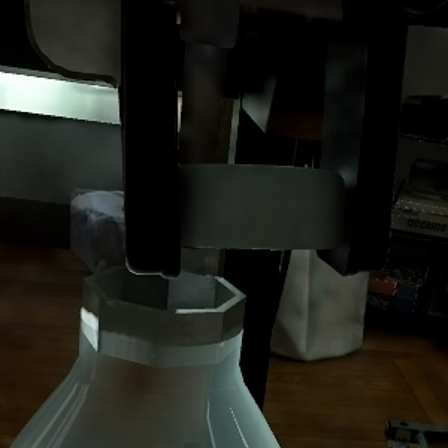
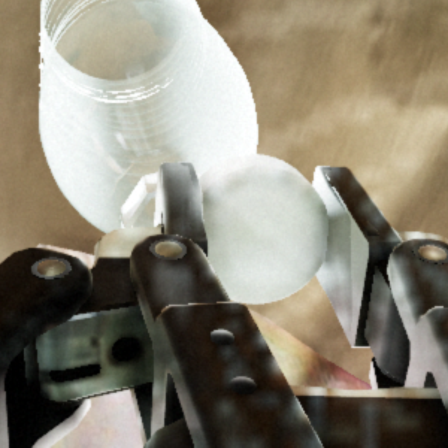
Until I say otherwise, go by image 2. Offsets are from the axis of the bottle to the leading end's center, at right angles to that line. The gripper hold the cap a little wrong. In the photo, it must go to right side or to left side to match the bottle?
Left side
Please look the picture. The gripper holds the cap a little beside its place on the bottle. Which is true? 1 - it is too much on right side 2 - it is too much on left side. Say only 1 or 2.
1
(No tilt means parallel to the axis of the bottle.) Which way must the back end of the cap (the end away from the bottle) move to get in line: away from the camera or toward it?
Away from the camera
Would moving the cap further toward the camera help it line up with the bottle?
No
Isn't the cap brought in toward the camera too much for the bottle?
Yes
